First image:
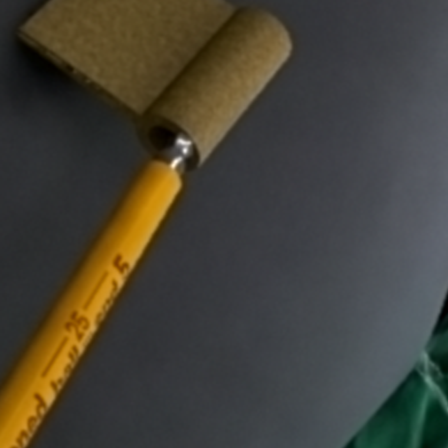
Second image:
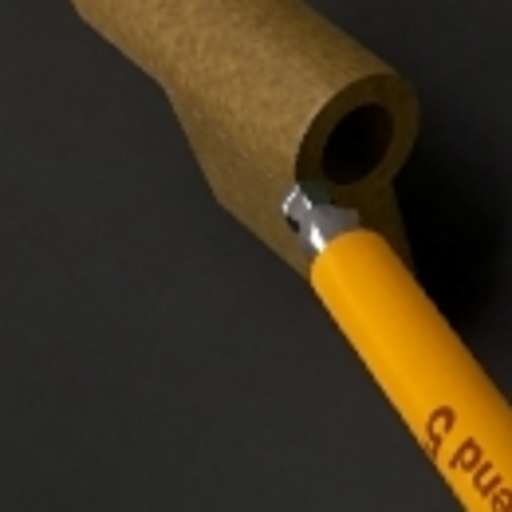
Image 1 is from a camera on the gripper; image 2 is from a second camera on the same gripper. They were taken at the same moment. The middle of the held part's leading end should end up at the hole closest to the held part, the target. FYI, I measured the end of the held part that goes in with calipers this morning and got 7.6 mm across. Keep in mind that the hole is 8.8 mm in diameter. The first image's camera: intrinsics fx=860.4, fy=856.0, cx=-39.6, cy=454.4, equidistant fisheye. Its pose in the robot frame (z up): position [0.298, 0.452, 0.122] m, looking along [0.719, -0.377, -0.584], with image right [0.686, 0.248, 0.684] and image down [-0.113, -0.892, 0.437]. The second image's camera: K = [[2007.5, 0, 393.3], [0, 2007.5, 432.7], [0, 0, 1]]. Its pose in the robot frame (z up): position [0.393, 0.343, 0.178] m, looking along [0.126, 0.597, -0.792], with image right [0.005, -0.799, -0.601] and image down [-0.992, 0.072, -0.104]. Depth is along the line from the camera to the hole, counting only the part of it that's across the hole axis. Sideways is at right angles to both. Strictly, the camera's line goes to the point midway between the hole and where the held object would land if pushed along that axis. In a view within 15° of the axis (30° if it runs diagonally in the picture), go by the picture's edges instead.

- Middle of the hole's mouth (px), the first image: [167, 143]
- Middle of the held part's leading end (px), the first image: [183, 140]
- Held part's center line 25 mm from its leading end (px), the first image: [131, 226]
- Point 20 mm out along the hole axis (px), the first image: [110, 210]
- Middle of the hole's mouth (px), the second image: [358, 144]
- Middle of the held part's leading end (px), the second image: [300, 195]
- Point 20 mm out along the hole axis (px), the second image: [494, 253]
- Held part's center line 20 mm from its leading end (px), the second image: [391, 321]
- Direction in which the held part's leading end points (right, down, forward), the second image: [-0.42, -0.61, 0.67]
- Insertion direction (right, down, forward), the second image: [-0.62, -0.56, 0.54]
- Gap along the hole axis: 3.0 mm
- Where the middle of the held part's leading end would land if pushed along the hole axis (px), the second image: [280, 179]
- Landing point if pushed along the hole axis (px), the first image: [191, 130]

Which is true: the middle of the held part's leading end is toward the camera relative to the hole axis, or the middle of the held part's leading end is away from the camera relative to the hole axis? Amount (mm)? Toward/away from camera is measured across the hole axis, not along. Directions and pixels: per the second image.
Toward, 5.6 mm

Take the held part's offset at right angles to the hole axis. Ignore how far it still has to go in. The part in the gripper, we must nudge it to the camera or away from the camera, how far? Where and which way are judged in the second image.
Away from the camera, 5.6 mm.

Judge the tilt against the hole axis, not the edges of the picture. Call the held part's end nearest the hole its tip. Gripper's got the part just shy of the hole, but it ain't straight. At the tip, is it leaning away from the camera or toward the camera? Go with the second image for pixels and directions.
Away

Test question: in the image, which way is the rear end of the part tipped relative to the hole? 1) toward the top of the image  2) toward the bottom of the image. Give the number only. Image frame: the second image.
2

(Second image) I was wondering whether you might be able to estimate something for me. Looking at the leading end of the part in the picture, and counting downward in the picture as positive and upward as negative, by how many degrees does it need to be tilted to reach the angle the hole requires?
+9°

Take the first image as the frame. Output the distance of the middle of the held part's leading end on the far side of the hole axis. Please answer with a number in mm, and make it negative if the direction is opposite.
-8.8
